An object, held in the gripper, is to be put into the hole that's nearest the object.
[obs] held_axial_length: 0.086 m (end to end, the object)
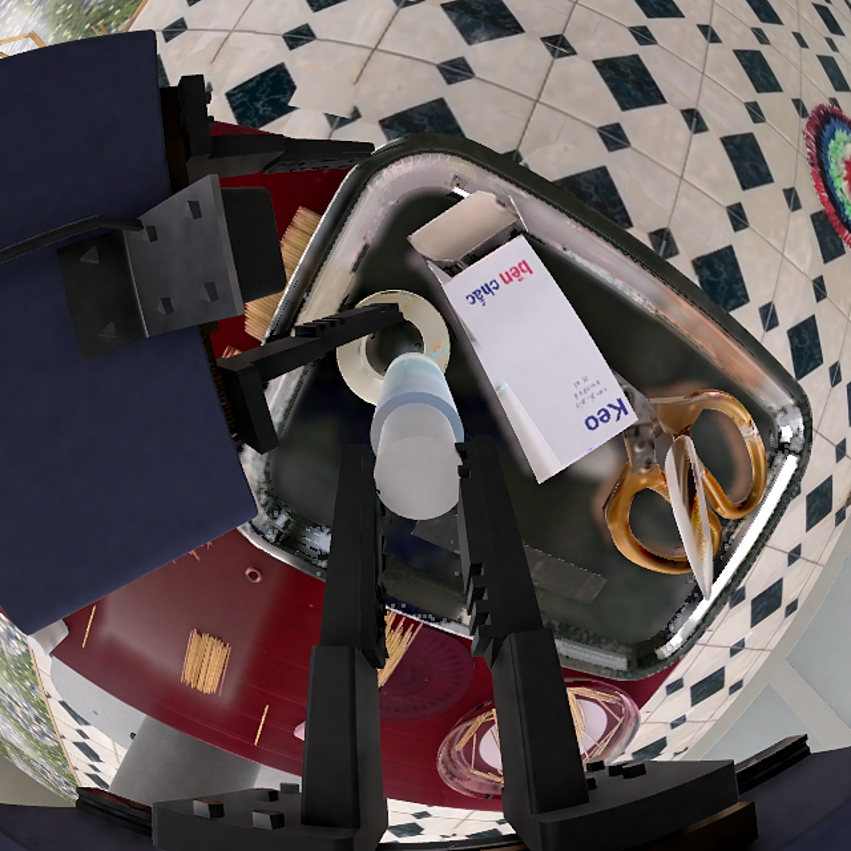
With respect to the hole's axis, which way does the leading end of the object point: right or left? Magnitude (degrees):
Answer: 0°

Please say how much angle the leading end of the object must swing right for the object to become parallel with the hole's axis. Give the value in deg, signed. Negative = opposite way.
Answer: 0

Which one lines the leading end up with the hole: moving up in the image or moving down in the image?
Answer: up

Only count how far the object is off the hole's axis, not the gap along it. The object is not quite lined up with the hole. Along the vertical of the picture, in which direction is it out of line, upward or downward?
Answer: Downward

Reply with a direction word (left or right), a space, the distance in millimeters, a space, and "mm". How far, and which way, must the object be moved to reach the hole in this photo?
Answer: left 9 mm

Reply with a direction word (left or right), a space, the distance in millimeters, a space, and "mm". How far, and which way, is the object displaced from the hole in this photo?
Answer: right 9 mm

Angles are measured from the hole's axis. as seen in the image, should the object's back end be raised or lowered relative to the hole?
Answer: it should be raised.

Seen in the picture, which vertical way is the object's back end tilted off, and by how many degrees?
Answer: Down, 5°

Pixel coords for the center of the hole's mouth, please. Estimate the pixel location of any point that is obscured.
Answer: [392, 349]

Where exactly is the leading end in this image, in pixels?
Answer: [414, 380]

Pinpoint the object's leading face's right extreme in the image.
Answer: [443, 380]

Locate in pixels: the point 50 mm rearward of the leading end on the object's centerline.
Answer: [416, 420]

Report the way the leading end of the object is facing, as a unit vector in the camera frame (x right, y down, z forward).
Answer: [-0.03, -0.31, 0.95]

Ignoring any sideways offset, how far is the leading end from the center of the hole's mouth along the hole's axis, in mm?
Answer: Can't tell exactly when looking along the axis: roughly 3 to 22 mm. A look from the side would settle it.

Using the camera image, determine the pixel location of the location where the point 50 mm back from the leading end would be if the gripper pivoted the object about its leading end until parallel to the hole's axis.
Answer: [414, 403]

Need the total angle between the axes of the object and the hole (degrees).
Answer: 5°
